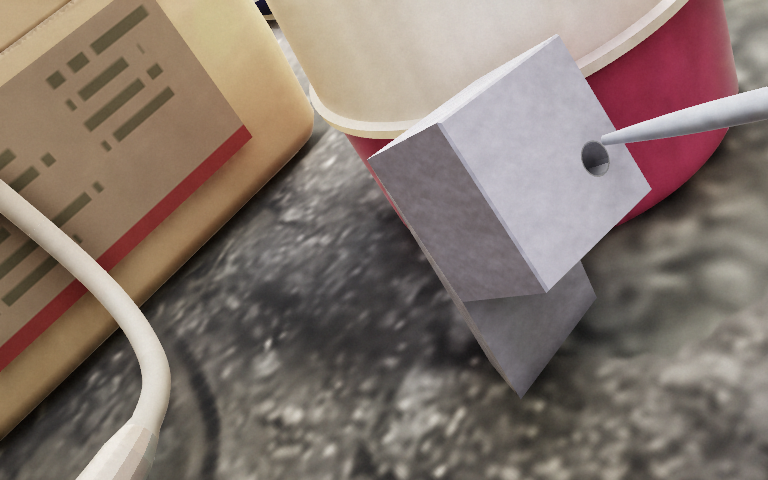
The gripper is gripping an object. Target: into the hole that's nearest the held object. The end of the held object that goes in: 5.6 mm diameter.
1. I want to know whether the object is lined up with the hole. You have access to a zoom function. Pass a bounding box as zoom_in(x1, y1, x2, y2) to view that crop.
zoom_in(570, 50, 760, 240)
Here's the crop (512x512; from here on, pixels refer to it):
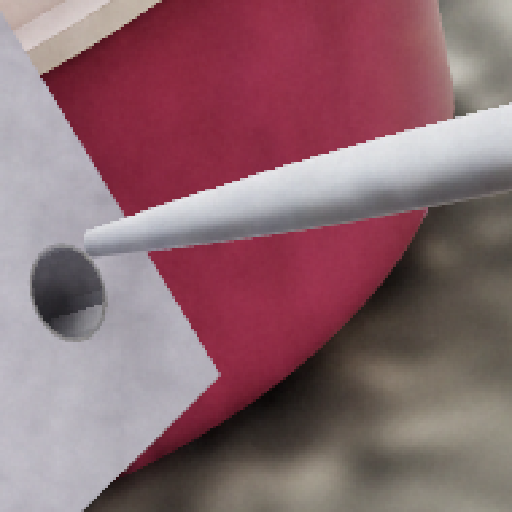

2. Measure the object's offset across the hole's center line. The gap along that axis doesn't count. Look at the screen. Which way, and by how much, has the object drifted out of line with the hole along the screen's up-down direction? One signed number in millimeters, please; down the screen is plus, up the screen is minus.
-3.2 mm

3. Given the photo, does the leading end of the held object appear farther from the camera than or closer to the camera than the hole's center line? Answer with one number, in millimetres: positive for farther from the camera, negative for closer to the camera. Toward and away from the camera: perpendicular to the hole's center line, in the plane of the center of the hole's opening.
1.5

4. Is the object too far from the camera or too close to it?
Too far from the camera, by 1.5 mm.

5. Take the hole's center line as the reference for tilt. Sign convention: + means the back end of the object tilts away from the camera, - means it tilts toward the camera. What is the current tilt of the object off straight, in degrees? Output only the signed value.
+5

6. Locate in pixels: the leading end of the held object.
(92, 243)

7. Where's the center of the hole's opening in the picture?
(68, 292)

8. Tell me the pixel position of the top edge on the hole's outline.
(53, 248)

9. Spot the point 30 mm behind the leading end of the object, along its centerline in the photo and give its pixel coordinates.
(425, 167)

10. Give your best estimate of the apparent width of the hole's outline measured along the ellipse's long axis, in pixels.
93 px

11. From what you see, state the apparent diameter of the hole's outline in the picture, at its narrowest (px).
68 px

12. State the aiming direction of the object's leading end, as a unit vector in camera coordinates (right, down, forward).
[-0.55, 0.07, 0.83]

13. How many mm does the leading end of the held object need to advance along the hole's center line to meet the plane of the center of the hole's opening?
2.9 mm

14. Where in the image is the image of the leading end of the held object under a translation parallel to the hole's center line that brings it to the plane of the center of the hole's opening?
(69, 252)
